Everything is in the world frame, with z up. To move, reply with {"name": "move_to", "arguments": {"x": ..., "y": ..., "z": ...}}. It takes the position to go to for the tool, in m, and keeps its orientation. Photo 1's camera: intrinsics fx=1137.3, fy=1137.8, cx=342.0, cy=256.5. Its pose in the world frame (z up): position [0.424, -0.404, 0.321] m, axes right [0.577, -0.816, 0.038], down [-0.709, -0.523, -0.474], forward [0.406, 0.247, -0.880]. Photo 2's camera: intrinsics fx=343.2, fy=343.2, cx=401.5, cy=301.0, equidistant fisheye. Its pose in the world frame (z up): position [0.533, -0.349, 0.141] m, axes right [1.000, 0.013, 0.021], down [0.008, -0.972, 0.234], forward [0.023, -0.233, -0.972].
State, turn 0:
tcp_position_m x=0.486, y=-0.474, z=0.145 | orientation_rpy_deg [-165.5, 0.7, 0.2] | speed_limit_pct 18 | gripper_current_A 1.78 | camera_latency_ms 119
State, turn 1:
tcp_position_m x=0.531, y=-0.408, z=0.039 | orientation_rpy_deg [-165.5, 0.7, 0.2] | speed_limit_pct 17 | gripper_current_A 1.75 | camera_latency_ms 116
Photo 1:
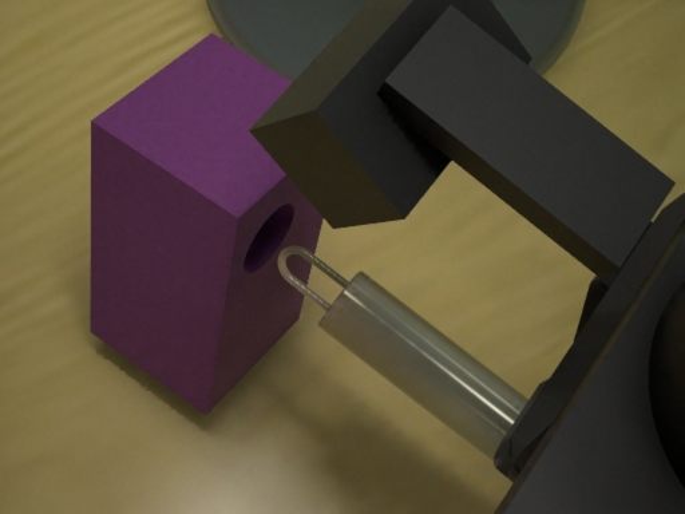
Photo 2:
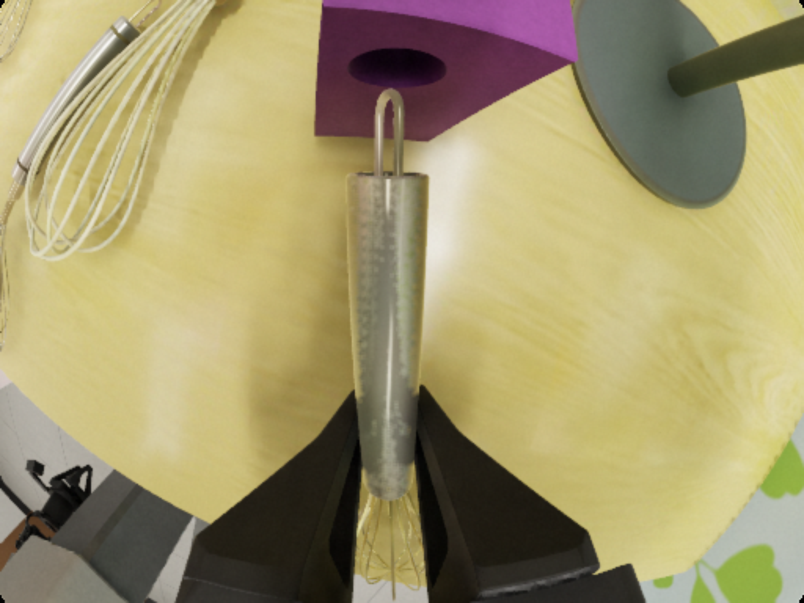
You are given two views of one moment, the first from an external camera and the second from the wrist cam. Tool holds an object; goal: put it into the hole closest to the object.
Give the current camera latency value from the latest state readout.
116 ms
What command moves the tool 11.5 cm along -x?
{"name": "move_to", "arguments": {"x": 0.416, "y": -0.408, "z": 0.039}}
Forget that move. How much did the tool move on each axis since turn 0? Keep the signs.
x=0.045, y=0.066, z=-0.106
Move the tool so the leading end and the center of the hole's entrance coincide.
{"name": "move_to", "arguments": {"x": 0.533, "y": -0.403, "z": 0.039}}
